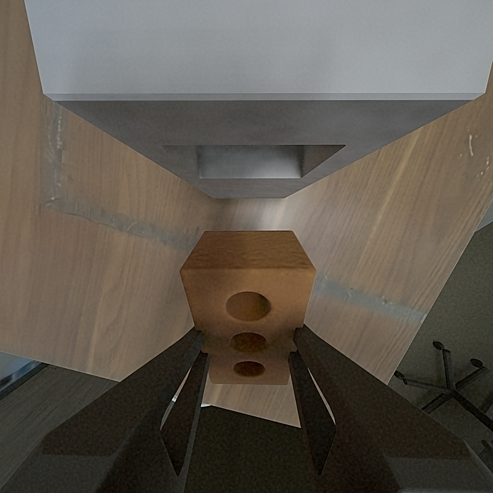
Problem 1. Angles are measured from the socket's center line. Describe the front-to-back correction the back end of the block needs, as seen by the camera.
Leaning toward the camera

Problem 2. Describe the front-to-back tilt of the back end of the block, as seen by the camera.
Leaning away from the camera

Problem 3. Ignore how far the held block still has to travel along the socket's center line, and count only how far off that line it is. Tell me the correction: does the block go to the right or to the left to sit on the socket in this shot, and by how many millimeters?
To the right, 1.6 millimeters

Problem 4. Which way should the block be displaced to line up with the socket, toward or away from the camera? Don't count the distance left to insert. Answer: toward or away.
toward
